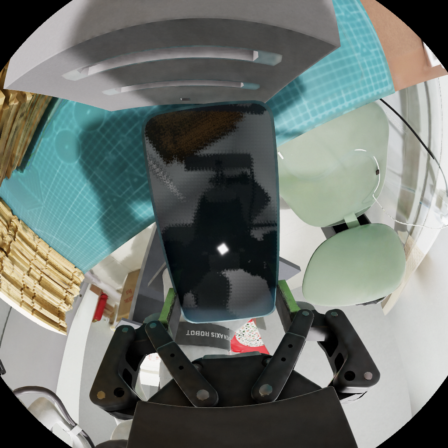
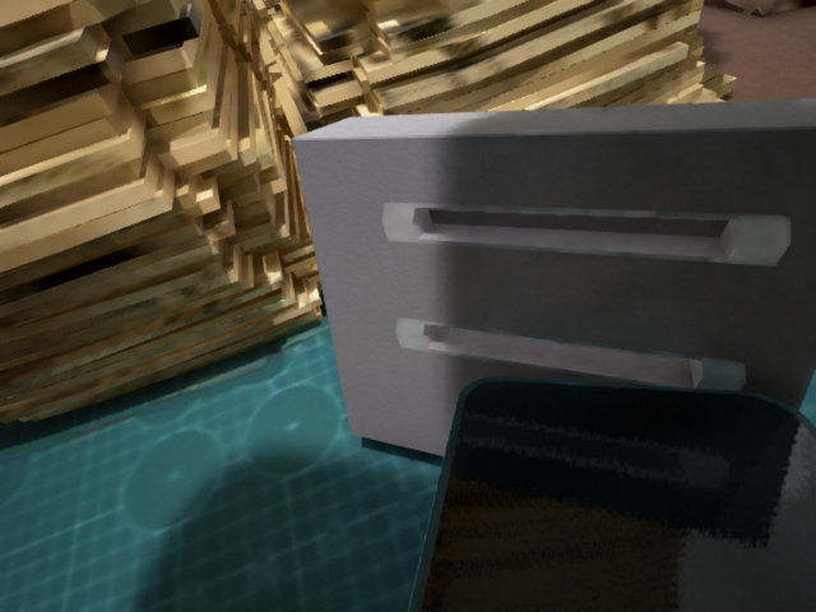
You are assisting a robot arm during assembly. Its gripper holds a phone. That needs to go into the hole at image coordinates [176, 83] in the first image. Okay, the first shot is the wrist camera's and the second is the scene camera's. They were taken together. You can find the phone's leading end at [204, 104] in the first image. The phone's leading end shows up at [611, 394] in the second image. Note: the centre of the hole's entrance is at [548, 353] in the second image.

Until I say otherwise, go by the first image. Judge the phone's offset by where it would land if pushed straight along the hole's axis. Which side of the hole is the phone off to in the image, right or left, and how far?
Right, 19 mm

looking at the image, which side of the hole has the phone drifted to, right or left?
right

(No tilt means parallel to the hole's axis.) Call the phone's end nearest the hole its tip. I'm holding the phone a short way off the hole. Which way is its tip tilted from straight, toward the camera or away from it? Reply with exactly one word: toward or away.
away

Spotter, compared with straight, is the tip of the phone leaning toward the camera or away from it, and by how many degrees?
Away from the camera, 5°

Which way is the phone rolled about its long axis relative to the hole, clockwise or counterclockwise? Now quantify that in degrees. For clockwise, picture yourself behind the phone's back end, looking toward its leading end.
counterclockwise, 1°

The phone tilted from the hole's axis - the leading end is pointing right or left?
left
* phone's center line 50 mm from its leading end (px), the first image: [213, 182]
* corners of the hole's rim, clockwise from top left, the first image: [112, 89], [245, 82], [242, 87], [119, 92]
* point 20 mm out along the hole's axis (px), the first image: [173, 112]
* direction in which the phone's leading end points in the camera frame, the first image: [-0.10, -0.94, -0.33]
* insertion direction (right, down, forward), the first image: [0.05, -0.92, -0.38]
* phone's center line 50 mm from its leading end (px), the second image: [649, 559]
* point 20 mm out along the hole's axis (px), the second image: [538, 394]
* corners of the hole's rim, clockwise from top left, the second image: [421, 323], [706, 361], [699, 389], [423, 347]
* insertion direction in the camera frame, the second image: [0.37, -0.48, 0.79]
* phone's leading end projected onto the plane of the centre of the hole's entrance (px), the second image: [613, 363]
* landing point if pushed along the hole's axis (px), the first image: [206, 82]

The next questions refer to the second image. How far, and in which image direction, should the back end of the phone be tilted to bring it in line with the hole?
9° to the left

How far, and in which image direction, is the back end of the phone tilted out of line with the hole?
9° to the right
